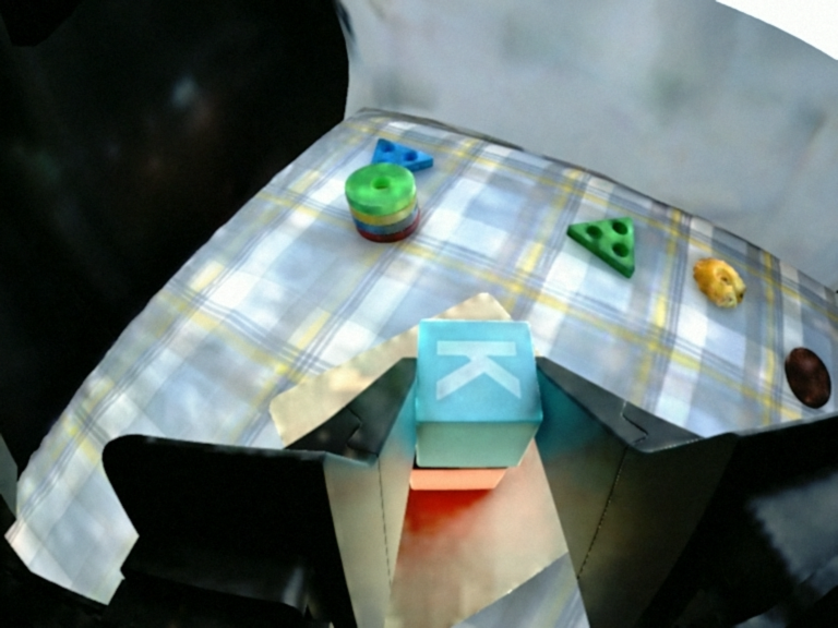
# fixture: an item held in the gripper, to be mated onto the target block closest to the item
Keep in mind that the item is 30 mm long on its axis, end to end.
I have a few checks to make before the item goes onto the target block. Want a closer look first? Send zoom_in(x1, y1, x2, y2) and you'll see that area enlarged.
zoom_in(340, 290, 570, 520)
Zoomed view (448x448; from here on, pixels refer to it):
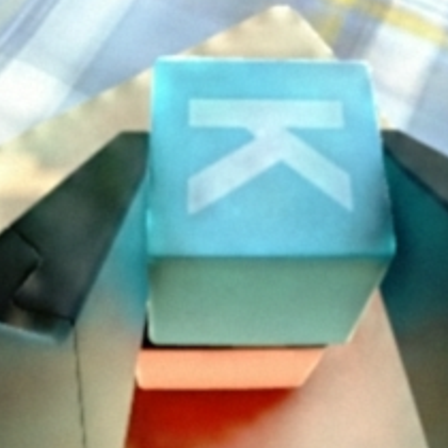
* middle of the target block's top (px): (229, 258)
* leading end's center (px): (248, 257)
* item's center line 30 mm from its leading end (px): (267, 150)
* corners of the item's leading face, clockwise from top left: (156, 175), (335, 177), (349, 346), (149, 345)
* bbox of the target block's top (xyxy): [130, 171, 331, 351]
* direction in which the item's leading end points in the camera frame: [0.02, 0.65, 0.76]
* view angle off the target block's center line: 20.3°
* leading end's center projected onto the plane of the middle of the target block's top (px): (248, 261)
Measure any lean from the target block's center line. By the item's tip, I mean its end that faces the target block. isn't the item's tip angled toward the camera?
yes
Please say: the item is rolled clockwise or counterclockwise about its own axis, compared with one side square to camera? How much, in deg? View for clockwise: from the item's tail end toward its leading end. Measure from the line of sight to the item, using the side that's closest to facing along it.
counterclockwise, 10.5°
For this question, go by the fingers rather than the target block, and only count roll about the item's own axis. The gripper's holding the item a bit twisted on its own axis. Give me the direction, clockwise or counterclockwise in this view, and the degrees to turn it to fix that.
Counterclockwise, 1.6°
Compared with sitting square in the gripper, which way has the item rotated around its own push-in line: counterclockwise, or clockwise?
It has rotated clockwise, by 1.6 degrees.
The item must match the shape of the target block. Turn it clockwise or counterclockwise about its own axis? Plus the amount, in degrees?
counterclockwise, 1.5°
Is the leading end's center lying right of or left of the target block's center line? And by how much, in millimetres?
right, 3 mm
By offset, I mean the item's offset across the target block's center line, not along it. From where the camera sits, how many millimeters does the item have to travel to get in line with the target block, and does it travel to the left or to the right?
3 mm, to the left
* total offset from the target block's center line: 3 mm
